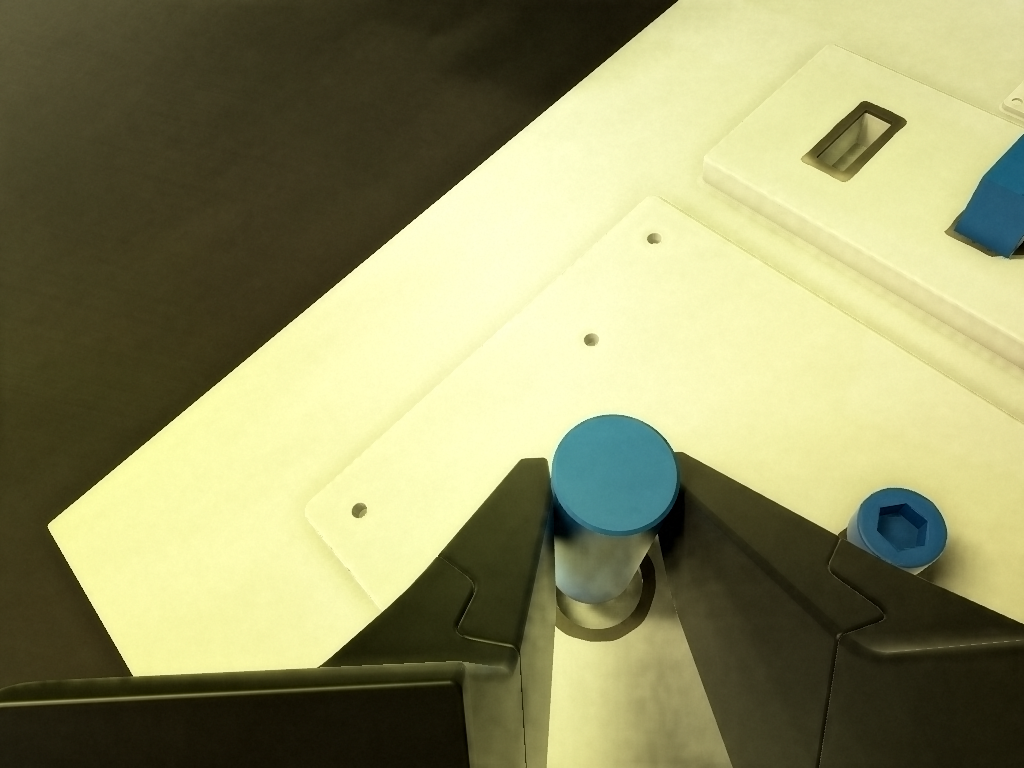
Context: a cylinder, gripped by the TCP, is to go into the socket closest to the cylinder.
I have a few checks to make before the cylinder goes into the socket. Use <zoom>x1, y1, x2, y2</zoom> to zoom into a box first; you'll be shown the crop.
<zoom>460, 430, 690, 660</zoom>
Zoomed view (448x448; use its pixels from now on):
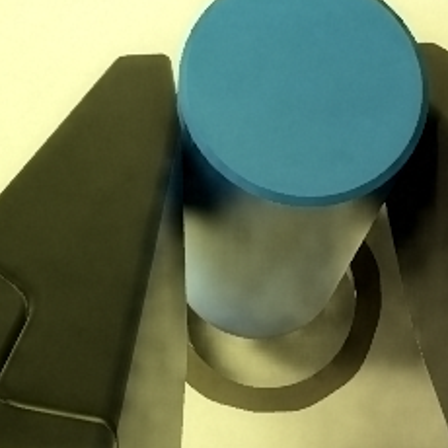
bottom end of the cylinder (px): [254, 253]
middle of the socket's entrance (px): [264, 294]
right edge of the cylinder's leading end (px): [339, 252]
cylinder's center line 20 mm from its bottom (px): [270, 198]
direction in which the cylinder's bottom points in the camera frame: [0.03, 0.44, 0.90]
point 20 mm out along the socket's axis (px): [246, 241]
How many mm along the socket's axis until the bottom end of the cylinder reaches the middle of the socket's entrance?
Hard to tell when looking along the axis: roughly 0 to 14 mm. A look from the side would help.
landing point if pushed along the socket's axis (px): [257, 261]
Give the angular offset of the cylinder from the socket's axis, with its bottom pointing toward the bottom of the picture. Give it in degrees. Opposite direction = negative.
-1
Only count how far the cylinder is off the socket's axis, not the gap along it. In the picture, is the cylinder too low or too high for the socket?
It's too high in the picture.
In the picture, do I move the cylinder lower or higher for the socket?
Move it lower in the picture.
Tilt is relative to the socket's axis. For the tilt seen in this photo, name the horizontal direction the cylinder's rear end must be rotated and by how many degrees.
Left, 8°
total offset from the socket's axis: 3 mm
